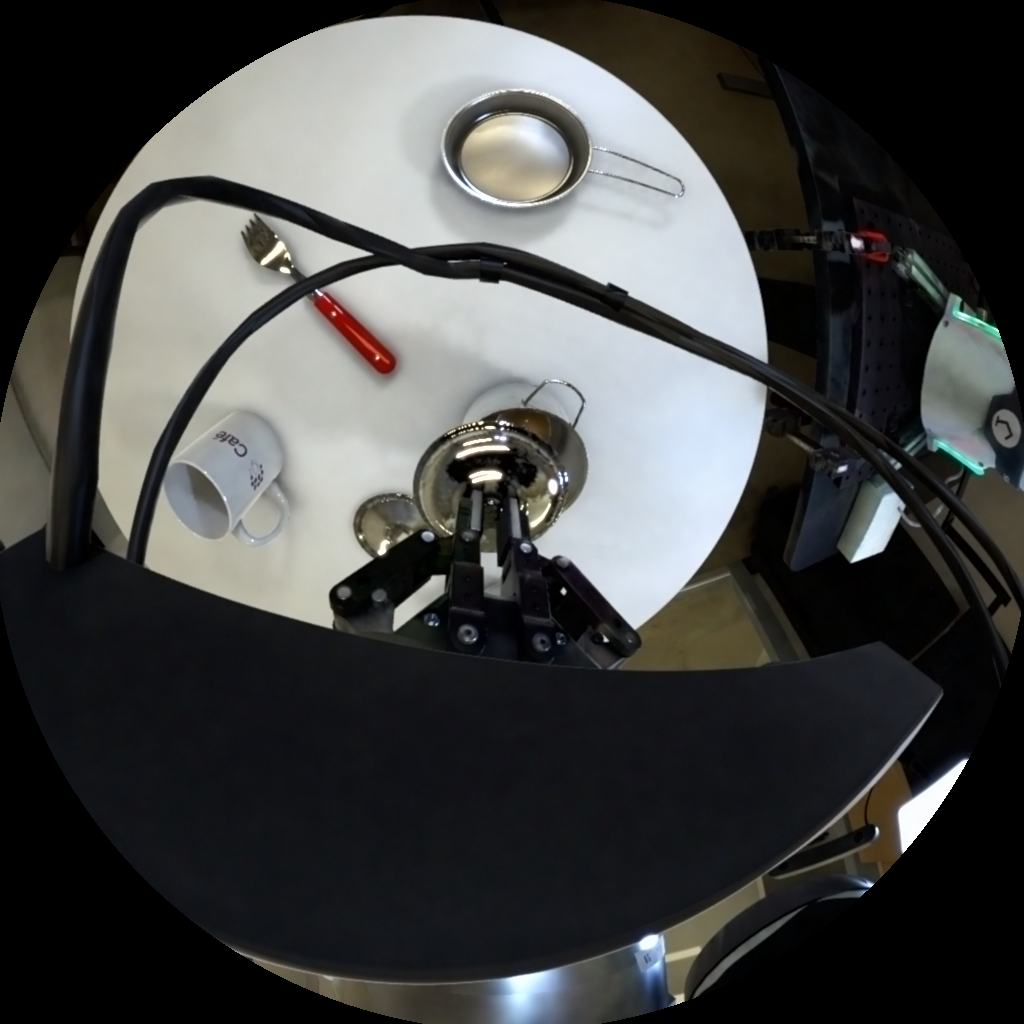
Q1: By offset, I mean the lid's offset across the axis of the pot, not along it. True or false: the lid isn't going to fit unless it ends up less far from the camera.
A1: False

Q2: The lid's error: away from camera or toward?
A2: Toward the camera.

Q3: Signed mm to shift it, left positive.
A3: -20.3 mm

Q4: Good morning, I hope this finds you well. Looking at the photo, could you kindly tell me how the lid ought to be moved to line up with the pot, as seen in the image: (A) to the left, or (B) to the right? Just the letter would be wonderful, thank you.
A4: B

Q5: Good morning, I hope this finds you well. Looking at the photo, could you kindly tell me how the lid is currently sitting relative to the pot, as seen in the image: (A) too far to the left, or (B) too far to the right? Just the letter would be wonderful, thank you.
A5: A
